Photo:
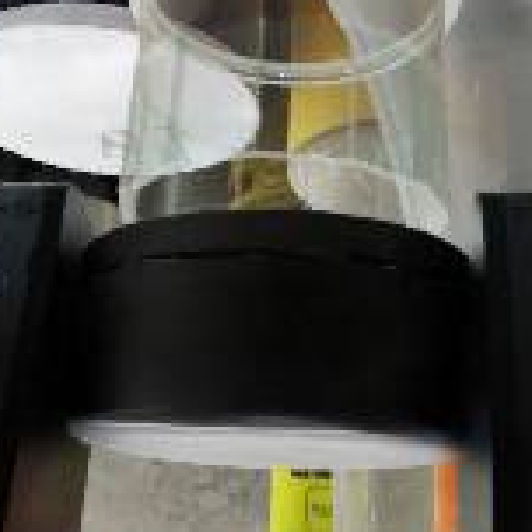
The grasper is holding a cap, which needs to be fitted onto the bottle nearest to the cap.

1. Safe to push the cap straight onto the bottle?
Yes. It's lined up and straight, so guide it straight on.

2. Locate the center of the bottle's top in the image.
(281, 220)

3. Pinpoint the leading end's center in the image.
(277, 274)

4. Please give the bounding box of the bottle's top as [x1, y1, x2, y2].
[119, 150, 450, 270]

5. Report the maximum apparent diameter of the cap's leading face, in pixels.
393 px

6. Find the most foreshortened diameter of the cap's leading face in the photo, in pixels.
118 px

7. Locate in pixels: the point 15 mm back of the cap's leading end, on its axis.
(269, 421)

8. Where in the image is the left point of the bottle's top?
(116, 210)

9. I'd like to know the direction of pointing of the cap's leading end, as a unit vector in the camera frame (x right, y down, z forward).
[0.09, -0.87, 0.49]

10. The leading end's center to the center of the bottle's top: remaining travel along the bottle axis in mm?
6 mm

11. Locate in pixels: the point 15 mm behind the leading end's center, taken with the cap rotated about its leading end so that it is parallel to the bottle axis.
(267, 421)

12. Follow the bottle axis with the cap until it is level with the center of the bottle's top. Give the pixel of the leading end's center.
(280, 220)
